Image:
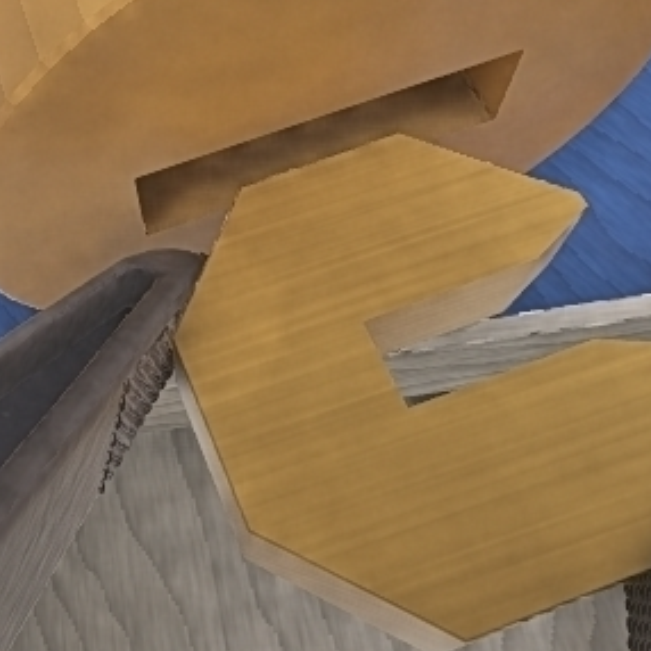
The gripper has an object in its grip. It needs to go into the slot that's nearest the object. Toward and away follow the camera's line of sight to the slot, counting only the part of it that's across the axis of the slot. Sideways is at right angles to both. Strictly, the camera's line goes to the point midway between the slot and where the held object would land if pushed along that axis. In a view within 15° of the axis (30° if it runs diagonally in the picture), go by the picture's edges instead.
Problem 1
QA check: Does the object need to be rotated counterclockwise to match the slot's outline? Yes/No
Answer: Yes
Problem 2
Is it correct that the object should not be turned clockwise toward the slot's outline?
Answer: Yes
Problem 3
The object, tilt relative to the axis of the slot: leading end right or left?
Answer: Left
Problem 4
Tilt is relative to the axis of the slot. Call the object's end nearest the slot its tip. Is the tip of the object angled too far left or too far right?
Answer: Too far left
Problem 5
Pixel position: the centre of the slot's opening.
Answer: (325, 147)
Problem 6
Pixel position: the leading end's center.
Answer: (313, 189)
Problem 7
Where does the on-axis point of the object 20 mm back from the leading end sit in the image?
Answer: (404, 353)
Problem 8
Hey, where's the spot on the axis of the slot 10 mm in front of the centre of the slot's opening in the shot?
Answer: (365, 221)
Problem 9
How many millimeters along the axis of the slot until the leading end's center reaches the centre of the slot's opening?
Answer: 4.4 mm
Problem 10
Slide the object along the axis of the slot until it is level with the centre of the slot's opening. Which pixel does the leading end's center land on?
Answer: (297, 157)
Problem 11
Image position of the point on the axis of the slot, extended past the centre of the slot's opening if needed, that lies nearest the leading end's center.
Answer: (342, 178)
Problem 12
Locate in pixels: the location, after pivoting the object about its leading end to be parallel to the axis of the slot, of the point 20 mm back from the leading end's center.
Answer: (398, 356)
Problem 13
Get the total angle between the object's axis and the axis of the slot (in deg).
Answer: 2
